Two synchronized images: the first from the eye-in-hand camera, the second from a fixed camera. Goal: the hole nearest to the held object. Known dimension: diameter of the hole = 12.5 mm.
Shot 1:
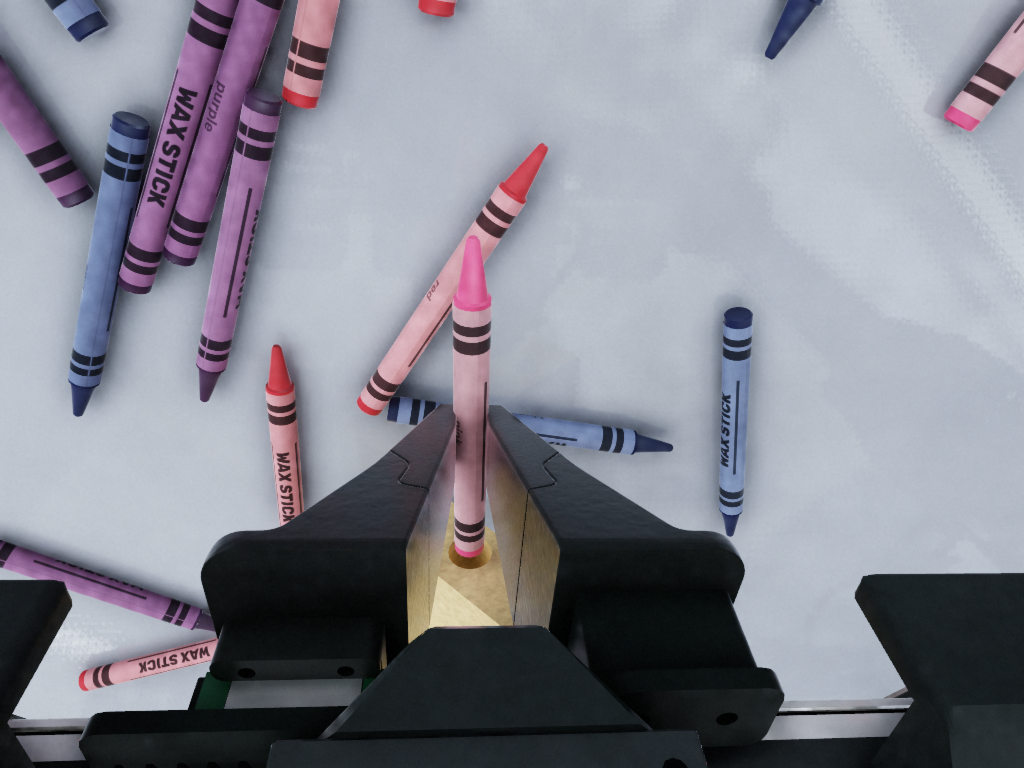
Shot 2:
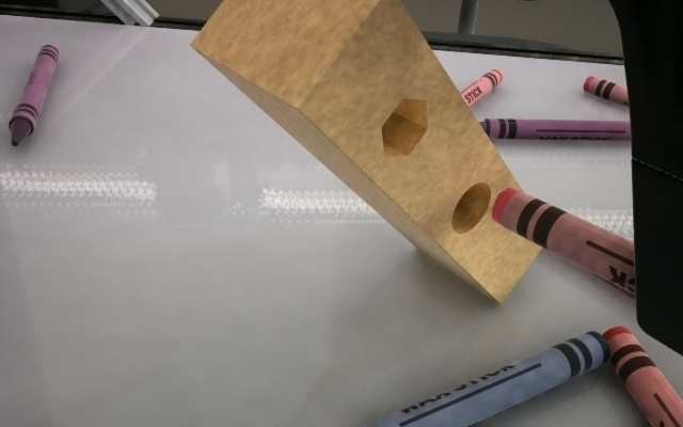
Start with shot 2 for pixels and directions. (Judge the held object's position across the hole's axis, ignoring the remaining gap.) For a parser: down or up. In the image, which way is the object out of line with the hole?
up
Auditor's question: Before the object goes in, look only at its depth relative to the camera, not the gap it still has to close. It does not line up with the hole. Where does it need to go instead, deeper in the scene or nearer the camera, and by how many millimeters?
Deeper in the scene, 2.3 mm
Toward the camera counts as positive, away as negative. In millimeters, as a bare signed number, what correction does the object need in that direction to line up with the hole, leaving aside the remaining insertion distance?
-2.3
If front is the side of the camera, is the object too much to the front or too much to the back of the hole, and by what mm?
Too much to the front, 2.3 mm.
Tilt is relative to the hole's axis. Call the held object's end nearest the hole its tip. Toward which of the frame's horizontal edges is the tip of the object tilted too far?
Toward the bottom edge
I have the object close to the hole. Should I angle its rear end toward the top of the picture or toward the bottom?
Bottom
